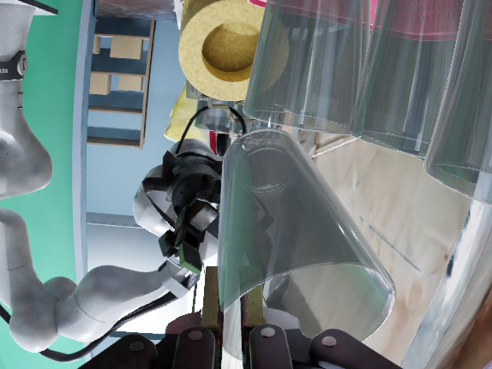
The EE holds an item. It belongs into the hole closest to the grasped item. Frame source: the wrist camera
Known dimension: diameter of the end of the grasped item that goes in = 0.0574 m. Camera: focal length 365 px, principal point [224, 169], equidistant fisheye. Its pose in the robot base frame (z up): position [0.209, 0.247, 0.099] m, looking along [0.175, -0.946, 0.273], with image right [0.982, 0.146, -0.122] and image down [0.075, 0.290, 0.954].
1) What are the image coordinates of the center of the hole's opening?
[234, 52]

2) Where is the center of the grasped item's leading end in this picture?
[264, 164]

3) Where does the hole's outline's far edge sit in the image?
[243, 80]

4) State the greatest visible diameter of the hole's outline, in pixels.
66 px

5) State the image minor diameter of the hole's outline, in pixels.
60 px

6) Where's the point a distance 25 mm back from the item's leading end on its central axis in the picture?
[270, 186]

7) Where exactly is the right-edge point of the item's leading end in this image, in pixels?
[303, 152]

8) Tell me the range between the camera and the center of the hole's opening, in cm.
32.5 cm

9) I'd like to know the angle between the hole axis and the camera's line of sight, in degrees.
22 degrees

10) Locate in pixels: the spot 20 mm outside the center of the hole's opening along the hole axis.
[237, 60]

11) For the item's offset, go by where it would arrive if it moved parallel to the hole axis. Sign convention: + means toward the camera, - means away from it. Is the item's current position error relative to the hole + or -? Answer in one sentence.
The error is -.

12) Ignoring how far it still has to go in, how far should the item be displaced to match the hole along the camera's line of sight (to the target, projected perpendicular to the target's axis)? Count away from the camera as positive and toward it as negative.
-30 mm

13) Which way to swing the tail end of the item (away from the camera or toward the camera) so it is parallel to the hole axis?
Away

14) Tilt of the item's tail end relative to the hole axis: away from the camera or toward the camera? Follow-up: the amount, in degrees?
Toward, 7 degrees

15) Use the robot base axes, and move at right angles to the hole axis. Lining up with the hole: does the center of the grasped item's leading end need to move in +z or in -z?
-z

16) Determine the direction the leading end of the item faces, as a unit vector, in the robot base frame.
[0.05, -0.96, -0.27]

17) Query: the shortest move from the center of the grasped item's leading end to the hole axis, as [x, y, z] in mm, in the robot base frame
[-10.3, 10.6, -26.1]

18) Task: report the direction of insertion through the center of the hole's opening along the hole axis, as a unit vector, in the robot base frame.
[0.00, -0.93, -0.37]

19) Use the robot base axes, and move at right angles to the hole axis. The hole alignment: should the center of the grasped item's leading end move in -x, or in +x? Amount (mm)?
-x, 10 mm
